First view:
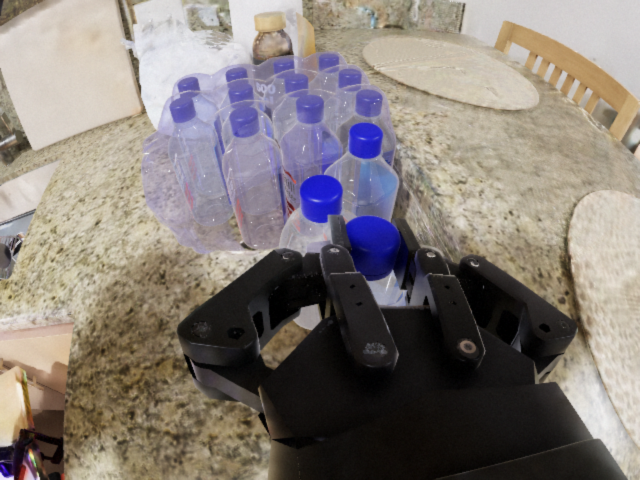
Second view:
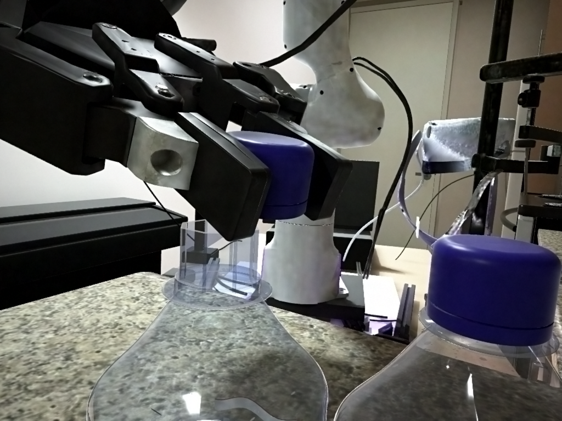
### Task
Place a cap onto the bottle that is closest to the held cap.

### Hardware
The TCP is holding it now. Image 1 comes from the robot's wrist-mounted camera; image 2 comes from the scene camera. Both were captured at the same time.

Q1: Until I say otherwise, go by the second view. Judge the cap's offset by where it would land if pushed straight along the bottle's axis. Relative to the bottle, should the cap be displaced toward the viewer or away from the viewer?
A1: Toward the viewer

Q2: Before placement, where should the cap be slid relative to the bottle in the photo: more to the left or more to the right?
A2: It should be slid more to the left.

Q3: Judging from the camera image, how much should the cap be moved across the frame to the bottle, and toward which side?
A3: 11.3 mm toward the left

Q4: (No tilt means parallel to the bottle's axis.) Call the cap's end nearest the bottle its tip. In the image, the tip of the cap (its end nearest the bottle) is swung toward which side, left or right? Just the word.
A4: left

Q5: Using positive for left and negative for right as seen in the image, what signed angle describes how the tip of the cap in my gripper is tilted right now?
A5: 4°

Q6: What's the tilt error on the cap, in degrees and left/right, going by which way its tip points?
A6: 4° left

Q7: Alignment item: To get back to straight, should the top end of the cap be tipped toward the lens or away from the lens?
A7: The top end should be tipped 9° away from the lens.

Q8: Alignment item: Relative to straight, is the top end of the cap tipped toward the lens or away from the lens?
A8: The top end is tipped 9° toward the lens.

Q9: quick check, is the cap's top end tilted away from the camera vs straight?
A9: no
